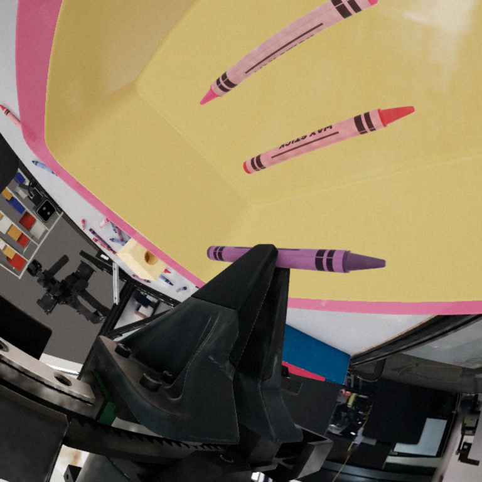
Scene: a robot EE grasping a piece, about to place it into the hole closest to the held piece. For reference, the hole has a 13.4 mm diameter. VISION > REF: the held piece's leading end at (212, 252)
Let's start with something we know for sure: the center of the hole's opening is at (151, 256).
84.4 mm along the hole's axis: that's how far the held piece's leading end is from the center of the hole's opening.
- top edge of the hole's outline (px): (151, 248)
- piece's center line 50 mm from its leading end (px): (283, 257)
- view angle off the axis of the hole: 22°
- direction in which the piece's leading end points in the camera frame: [-0.68, -0.01, 0.73]
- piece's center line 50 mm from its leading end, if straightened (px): (283, 248)
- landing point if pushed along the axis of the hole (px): (154, 256)
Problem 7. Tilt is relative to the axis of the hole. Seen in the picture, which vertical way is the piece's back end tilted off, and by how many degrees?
Down, 5°
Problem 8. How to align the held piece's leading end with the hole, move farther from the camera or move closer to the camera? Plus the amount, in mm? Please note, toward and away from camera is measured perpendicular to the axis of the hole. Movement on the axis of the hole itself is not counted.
closer, 2.1 mm
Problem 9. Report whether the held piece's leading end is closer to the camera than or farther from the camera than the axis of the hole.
farther
